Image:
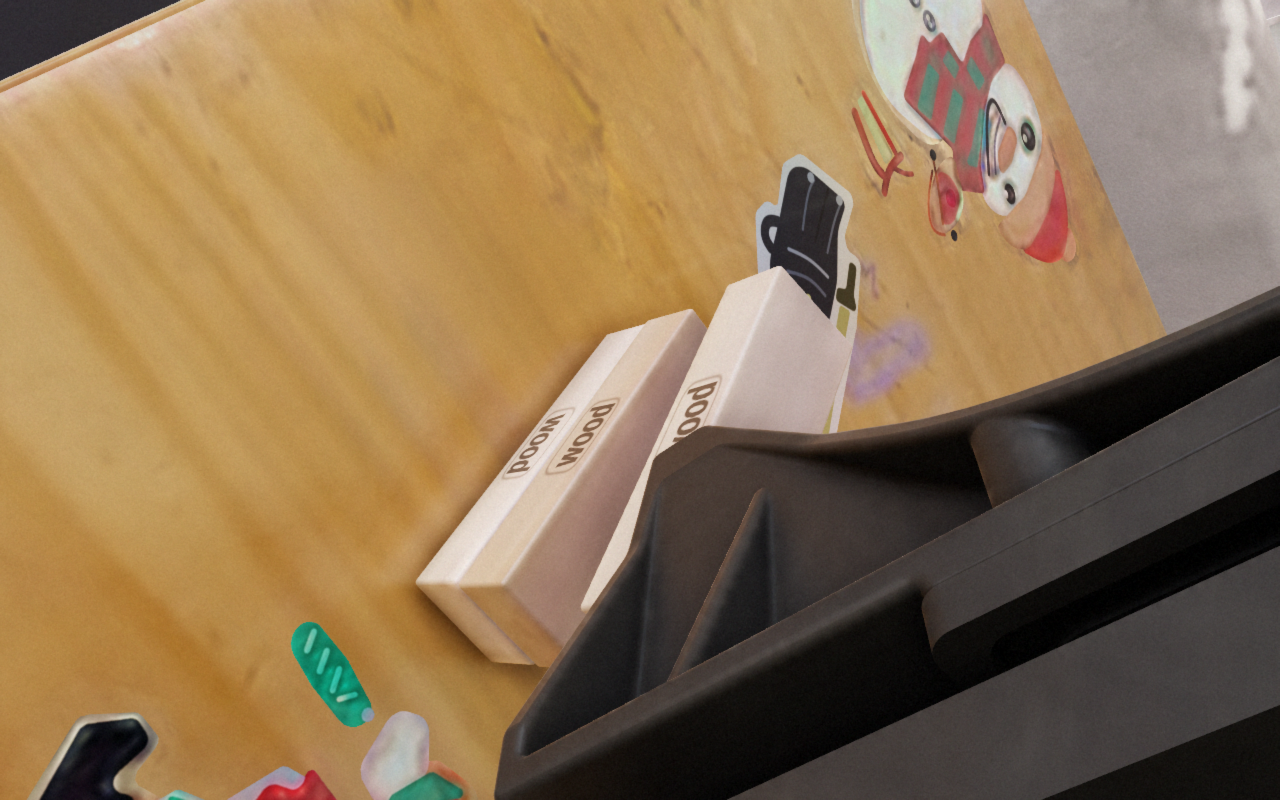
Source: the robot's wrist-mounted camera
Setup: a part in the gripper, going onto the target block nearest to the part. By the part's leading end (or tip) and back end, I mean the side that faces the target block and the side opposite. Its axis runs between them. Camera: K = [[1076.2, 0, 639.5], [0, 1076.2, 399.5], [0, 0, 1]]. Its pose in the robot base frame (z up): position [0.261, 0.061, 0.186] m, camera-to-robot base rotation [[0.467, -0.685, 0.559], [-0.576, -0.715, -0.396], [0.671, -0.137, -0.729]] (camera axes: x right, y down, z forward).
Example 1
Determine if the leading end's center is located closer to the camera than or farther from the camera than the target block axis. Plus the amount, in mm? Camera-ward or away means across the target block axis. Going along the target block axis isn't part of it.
0.1 mm closer
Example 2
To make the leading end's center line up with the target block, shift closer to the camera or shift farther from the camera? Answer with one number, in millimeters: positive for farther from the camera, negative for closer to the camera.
0.1
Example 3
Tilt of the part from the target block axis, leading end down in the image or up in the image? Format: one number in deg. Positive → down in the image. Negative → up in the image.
3.7
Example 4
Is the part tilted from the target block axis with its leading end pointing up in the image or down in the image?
Down
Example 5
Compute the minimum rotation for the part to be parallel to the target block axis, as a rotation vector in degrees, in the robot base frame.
[3, -2, 0]
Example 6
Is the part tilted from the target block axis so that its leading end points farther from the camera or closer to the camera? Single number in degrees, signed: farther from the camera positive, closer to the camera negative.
0.1
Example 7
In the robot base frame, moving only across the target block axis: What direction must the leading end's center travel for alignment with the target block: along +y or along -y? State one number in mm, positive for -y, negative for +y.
-0.3
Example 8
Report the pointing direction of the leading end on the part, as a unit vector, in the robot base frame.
[-0.04, -0.05, -1.00]
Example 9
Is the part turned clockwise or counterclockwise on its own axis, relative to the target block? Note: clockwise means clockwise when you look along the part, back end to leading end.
Counterclockwise
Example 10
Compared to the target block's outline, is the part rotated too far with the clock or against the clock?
against
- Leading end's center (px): (702, 469)
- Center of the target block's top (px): (643, 475)
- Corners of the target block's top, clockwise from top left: (692, 303), (756, 390), (586, 675), (498, 584)
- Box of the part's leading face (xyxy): [576, 284, 799, 686]
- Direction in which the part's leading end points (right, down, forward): [-0.66, 0.20, 0.72]
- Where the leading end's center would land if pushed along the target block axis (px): (643, 477)
